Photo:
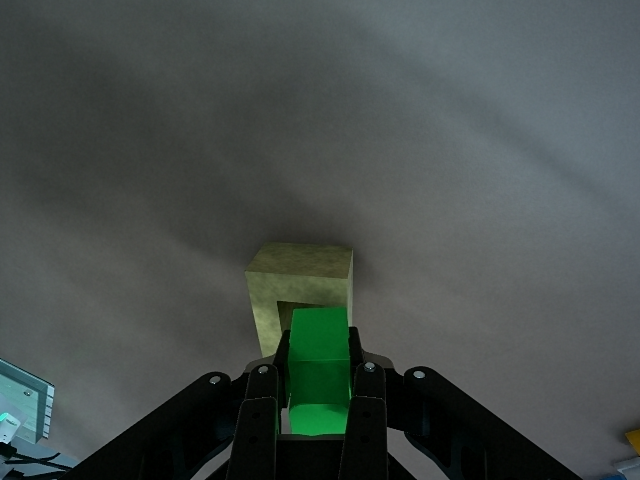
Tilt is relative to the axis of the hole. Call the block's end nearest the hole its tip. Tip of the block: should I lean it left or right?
Right.
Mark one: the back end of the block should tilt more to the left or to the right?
left
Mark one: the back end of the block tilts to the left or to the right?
right
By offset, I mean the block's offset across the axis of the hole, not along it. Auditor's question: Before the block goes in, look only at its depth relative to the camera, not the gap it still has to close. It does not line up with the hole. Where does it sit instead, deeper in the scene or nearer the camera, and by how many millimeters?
Nearer the camera, 9.4 mm
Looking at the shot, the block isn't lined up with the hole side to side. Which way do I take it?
Left
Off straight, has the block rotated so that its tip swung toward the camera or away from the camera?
Away from the camera
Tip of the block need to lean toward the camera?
Yes
